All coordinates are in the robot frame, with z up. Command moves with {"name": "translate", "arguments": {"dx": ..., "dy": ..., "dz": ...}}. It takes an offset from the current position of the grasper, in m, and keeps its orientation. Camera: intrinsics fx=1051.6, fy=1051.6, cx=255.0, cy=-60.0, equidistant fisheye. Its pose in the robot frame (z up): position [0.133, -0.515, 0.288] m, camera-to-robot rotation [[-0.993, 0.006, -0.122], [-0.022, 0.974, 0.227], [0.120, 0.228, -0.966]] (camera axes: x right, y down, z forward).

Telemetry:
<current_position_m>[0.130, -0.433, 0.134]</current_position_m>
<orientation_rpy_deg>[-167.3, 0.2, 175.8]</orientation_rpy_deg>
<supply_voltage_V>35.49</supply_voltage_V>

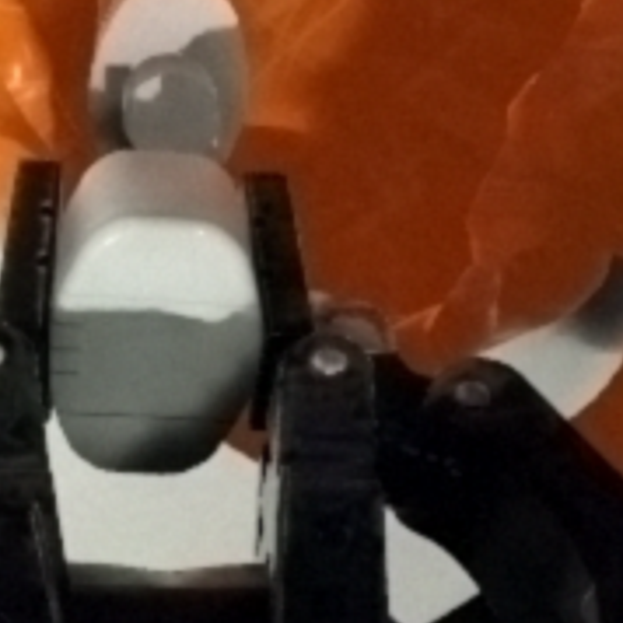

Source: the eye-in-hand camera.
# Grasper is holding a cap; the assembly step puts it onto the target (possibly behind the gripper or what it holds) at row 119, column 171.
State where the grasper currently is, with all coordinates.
[0.130, -0.433, 0.134]

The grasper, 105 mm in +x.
{"name": "translate", "arguments": {"dx": 0.105, "dy": 0.000, "dz": 0.000}}

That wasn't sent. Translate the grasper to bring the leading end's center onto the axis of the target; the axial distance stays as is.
{"name": "translate", "arguments": {"dx": -0.005, "dy": -0.010, "dz": 0.000}}
